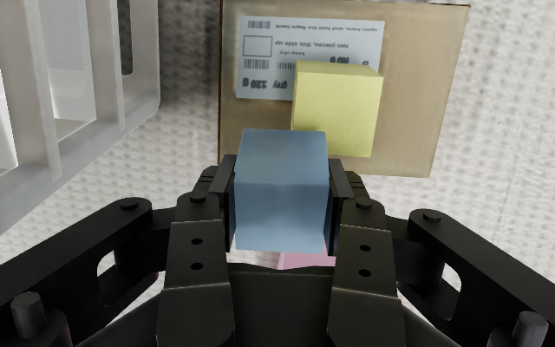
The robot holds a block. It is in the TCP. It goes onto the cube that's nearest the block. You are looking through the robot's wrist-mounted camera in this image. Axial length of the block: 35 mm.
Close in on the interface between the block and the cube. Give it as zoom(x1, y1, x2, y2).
zoom(110, 0, 420, 310)
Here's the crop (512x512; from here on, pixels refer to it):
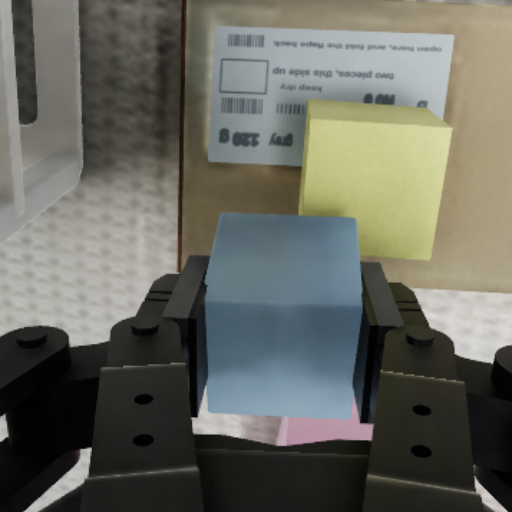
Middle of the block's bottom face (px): [286, 270]
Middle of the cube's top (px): [372, 192]
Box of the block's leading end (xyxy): [220, 211, 356, 323]
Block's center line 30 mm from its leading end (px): [281, 347]
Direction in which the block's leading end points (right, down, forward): [0.05, -0.60, 0.80]
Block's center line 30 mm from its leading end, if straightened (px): [282, 321]
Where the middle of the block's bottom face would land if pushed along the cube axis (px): [287, 262]

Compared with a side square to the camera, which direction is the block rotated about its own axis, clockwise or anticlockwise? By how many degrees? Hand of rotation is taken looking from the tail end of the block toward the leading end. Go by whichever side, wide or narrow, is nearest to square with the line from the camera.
Anticlockwise, 2 deg

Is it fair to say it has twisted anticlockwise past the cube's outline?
Yes

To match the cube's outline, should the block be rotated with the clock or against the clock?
with

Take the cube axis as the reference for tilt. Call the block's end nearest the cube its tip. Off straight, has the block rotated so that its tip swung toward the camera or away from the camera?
Toward the camera

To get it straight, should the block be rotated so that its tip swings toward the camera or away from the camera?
Away from the camera

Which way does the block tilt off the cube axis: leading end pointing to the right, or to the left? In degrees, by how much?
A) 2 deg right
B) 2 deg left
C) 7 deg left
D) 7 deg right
A

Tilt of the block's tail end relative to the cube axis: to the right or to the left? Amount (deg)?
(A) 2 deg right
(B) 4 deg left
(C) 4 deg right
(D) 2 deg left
D

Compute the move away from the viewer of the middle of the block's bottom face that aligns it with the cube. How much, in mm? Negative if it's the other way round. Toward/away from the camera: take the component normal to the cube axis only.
-17

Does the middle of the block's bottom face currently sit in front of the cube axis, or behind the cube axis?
Behind

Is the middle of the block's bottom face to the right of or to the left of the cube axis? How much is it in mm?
Left, 24 mm

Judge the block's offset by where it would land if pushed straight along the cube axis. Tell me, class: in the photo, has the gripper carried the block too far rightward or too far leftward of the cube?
It has carried it too far leftward.
